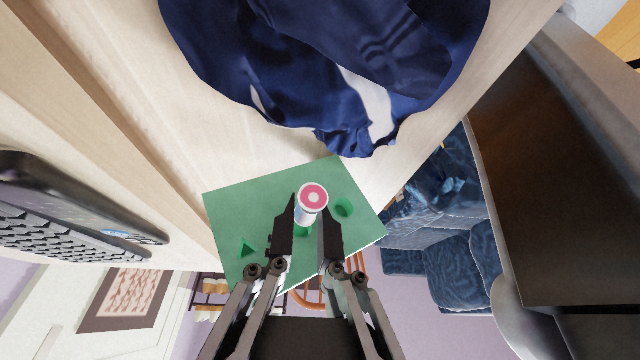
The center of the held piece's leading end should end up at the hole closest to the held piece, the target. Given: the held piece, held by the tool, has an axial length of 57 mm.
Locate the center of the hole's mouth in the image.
[299, 225]

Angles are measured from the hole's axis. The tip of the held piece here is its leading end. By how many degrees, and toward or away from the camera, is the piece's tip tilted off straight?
7.9 degrees, away from the camera.

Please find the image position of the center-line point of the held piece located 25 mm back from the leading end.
[308, 208]

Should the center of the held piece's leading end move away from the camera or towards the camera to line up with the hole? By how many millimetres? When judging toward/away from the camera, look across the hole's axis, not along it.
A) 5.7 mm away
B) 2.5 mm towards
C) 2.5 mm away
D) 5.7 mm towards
B

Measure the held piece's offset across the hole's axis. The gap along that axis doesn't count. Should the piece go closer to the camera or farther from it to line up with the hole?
Closer

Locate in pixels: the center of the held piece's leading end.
[303, 215]

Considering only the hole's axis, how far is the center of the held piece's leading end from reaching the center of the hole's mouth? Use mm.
Hard to tell at this size: probably 2 to 24 mm. A closer look would help.

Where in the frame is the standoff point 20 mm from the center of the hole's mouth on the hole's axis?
[303, 217]

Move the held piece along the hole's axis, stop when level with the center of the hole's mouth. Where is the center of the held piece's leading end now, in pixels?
[300, 223]

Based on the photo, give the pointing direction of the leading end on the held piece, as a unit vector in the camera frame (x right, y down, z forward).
[-0.21, 0.40, 0.89]
